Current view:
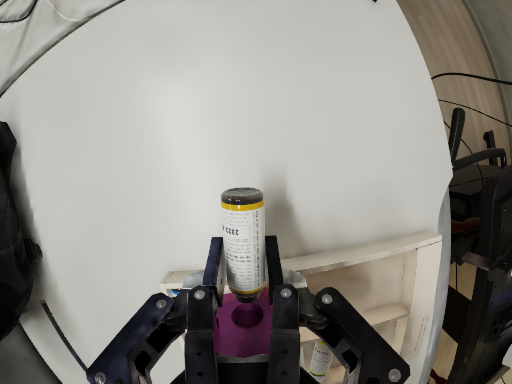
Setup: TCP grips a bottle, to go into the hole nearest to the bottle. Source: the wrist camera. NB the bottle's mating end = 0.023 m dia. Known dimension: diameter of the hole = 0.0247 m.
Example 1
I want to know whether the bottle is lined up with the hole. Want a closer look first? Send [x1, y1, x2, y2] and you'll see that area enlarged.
[140, 174, 350, 384]
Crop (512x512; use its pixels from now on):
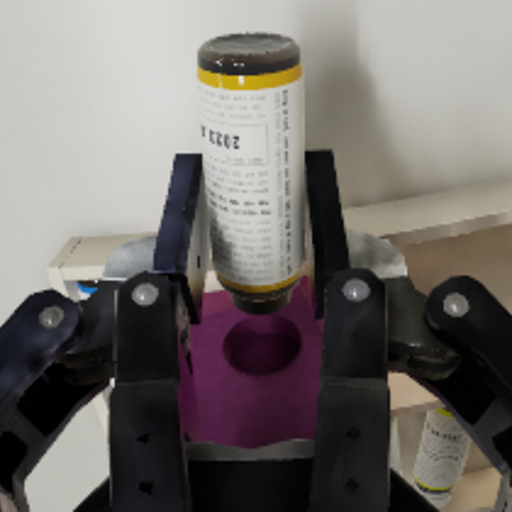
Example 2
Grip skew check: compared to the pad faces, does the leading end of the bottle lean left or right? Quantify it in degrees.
0°
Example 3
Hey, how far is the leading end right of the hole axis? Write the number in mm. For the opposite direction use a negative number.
+3.5
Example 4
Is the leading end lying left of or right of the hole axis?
right
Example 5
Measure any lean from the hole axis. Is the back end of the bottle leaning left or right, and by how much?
Right, 9°
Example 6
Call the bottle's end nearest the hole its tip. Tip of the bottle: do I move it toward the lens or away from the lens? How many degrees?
Away from the lens, 6°
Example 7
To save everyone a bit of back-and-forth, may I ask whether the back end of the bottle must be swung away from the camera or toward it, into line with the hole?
Toward
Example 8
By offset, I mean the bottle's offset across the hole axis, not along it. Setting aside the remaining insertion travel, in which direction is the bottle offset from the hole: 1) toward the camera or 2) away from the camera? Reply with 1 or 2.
1
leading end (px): (260, 295)
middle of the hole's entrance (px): (261, 343)
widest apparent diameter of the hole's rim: 80 px
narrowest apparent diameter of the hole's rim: 60 px
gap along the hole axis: 28.3 mm
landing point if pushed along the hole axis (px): (277, 355)
